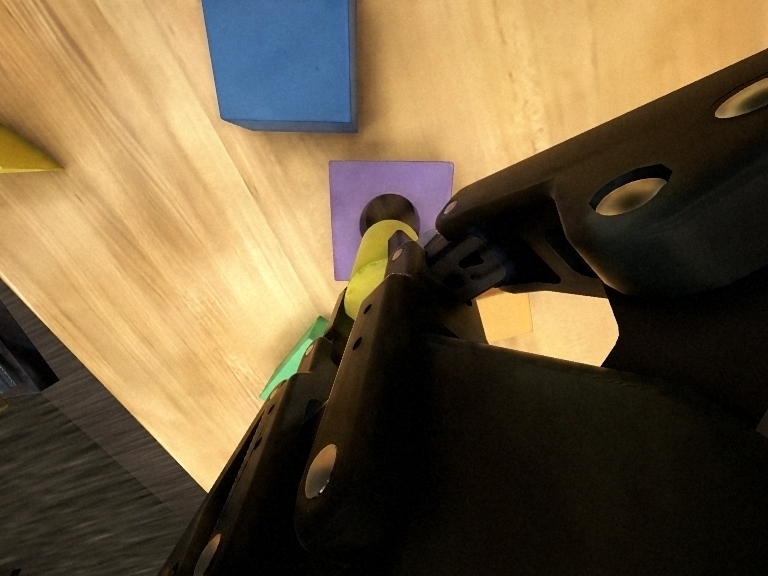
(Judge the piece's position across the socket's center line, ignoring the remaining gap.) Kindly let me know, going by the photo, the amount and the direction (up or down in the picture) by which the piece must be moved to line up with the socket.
Up, 14.1 mm

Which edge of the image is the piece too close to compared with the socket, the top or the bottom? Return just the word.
bottom
